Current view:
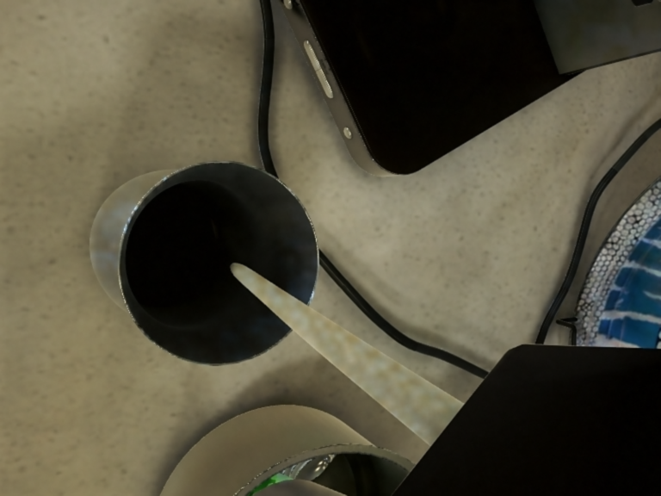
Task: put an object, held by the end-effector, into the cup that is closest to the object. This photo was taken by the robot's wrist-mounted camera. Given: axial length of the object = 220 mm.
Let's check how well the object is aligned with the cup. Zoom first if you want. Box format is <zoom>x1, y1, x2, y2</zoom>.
<zoom>10, 30, 380, 400</zoom>
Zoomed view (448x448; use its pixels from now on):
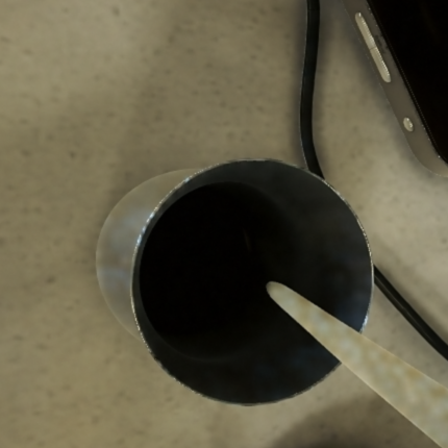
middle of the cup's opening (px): x=260, y=282
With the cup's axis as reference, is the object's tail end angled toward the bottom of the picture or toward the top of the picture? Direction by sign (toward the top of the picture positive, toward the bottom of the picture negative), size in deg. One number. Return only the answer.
-3
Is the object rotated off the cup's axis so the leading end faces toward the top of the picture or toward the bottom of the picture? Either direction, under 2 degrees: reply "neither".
up
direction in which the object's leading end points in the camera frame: [-0.30, -0.08, 0.95]
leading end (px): x=269, y=285
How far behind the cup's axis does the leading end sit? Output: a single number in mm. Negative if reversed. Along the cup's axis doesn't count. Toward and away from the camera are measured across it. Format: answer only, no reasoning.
-0.2
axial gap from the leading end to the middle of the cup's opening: 12.2 mm
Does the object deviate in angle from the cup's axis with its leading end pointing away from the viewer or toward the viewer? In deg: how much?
6 degrees away
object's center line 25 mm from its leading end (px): x=283, y=295
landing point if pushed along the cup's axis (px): x=259, y=282
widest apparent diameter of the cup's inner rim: 244 px
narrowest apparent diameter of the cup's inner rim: 236 px
